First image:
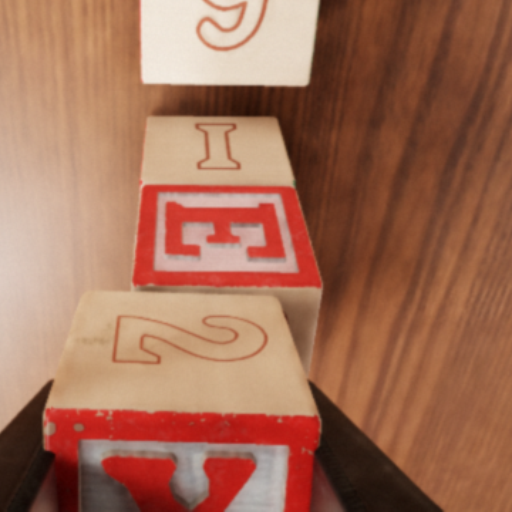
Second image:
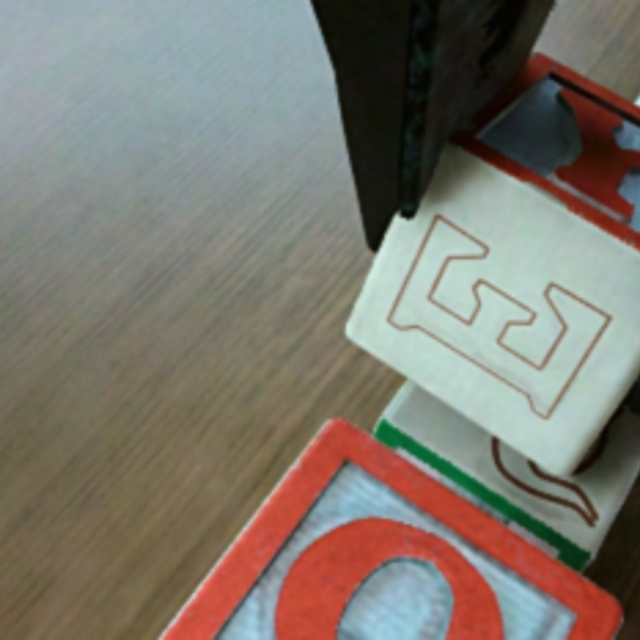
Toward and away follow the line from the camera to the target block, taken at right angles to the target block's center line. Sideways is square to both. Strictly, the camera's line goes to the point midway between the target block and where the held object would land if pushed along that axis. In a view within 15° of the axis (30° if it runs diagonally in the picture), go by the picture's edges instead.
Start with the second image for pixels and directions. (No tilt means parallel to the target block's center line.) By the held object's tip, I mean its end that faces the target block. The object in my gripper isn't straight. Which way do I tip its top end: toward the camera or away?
Toward the camera.
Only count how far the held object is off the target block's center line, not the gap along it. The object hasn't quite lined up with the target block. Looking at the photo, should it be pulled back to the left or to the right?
It should be pulled back to the right.
